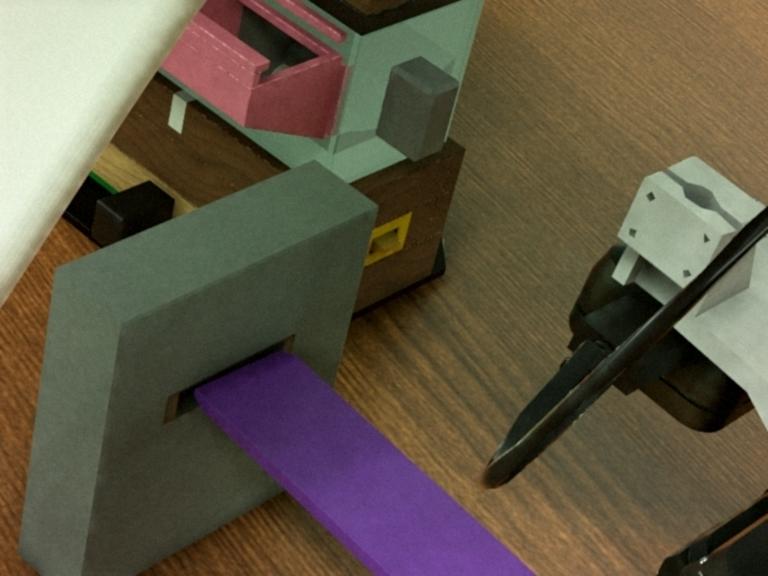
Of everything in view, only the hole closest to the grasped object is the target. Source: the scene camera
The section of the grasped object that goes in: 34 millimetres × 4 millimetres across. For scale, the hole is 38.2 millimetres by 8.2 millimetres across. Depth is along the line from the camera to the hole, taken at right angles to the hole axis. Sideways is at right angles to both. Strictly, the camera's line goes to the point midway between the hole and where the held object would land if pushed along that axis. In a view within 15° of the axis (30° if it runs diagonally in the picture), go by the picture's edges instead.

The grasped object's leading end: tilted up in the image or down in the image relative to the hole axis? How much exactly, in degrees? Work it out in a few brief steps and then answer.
Leading end at (237, 370)
50 mm back along its center line: (370, 494)
If it were straight, that would be at (374, 482)
The difference has a component of 12.1 px down in the image
At about 4.02 px/mm, that's 12.1 / 4.02 = 3.0 mm
Its rear end leans asin(3.0 / 50) = 3° that way, so its leading end points up in the image
So: 3° up
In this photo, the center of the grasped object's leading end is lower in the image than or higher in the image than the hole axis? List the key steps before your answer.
Leading end at (237, 370), hole at (230, 378)
Gap along the axis ≈ 1.7 mm
Pushed straight in, it lands at (233, 367)
Its miss has a component of 10.0 px up in the image
Scale that way ≈ 3.84 px/mm
Offset = 10.0 / 3.84 = 2.6 mm
So: higher
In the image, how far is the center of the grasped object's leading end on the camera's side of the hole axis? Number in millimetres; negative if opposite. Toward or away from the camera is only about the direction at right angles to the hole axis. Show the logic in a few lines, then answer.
Leading end at (237, 370), hole at (230, 378)
Gap along the axis ≈ 1.7 mm
Pushed straight in, it lands at (233, 367)
Its miss has a component of 4.7 px toward the camera
Scale that way ≈ 1.85 px/mm
Offset = 4.7 / 1.85 = 2.5 mm
So: 2.5
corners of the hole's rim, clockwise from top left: (179, 393), (285, 340), (279, 363), (174, 417)
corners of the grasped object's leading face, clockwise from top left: (193, 388), (282, 347), (280, 354), (191, 395)
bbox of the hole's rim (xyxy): [174, 340, 285, 417]
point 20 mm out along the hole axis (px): (283, 421)
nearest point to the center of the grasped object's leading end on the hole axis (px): (235, 381)
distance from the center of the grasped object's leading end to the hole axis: 3.6 mm
